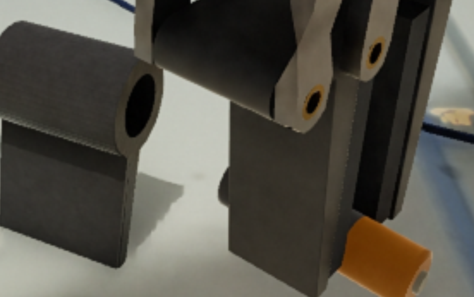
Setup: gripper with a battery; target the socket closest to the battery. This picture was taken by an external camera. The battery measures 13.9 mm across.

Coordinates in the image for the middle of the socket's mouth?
(140, 105)
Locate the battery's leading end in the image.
(232, 176)
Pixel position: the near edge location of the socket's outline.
(127, 101)
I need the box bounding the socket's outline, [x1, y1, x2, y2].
[124, 73, 155, 137]
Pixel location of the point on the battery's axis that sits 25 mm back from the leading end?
(320, 226)
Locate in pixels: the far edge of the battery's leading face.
(243, 180)
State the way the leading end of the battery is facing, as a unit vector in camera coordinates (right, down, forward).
[-0.75, -0.39, 0.54]
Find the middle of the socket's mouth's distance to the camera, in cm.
23.6 cm
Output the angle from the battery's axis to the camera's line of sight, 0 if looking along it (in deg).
66
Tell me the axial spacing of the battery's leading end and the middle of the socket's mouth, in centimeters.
2.8
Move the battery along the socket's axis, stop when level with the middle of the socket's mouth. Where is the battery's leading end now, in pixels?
(130, 145)
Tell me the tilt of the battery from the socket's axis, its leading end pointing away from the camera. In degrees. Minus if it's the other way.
8
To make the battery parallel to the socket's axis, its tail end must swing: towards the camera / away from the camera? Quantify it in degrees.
8° away
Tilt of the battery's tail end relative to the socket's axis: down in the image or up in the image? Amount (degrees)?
11° down
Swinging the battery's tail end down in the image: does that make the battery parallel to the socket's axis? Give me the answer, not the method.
No
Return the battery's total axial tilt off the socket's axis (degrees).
14
